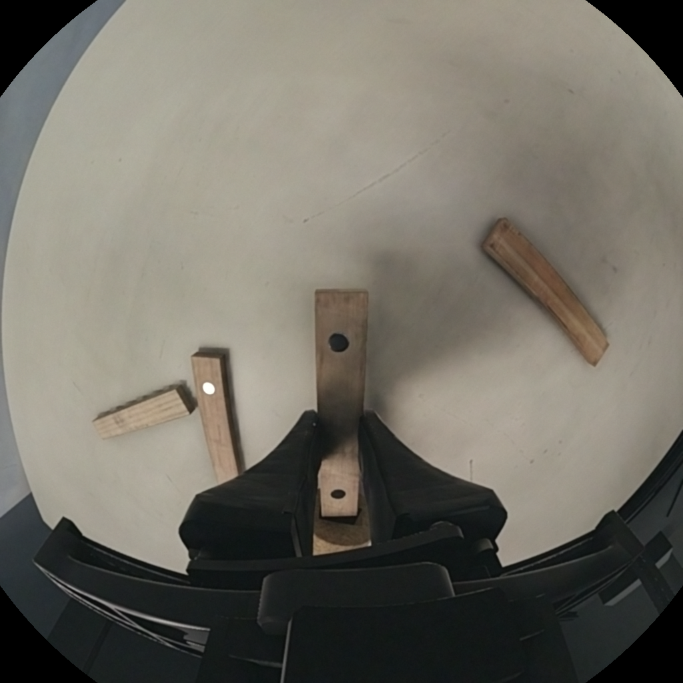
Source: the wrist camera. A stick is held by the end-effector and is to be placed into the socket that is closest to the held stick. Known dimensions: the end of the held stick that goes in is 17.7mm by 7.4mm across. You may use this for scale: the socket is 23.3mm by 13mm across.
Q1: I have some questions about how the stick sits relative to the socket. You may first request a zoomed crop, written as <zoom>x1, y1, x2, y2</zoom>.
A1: <zoom>280, 420, 420, 560</zoom>
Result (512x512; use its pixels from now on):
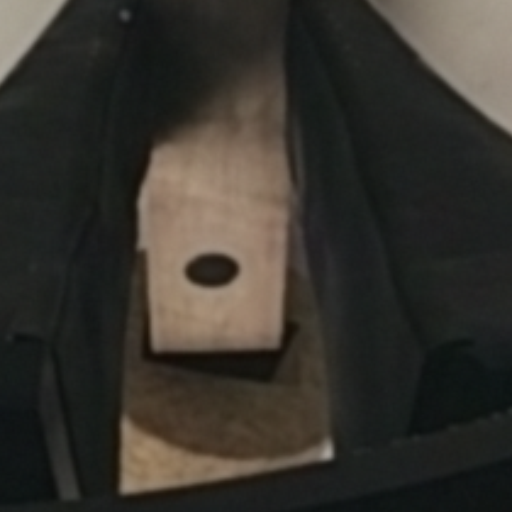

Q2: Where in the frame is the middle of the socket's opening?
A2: [223, 342]

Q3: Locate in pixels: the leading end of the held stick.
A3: [216, 332]

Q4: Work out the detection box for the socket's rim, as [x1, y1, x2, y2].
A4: [140, 294, 301, 389]

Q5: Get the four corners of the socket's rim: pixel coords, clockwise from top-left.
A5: [149, 294], [300, 322], [301, 389], [140, 361]

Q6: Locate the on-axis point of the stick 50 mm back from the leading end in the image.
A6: [217, 60]

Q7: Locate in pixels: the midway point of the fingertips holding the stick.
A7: [217, 24]

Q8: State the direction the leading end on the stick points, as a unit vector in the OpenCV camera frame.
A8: [-0.01, 0.95, 0.31]

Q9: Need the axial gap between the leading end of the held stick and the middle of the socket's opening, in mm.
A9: 5 mm

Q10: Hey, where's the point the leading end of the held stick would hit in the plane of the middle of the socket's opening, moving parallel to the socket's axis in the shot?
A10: [207, 352]

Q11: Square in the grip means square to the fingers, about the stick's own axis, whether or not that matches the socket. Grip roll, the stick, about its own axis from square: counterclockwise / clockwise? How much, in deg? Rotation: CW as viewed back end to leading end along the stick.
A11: 0°

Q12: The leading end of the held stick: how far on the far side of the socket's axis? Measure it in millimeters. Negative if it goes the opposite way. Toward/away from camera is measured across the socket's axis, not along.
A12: -3

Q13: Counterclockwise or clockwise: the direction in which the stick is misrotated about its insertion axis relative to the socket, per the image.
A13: counterclockwise

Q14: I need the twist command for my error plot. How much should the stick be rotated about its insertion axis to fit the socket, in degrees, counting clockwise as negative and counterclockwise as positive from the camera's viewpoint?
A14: -5°

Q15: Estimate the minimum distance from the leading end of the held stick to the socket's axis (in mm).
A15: 3 mm
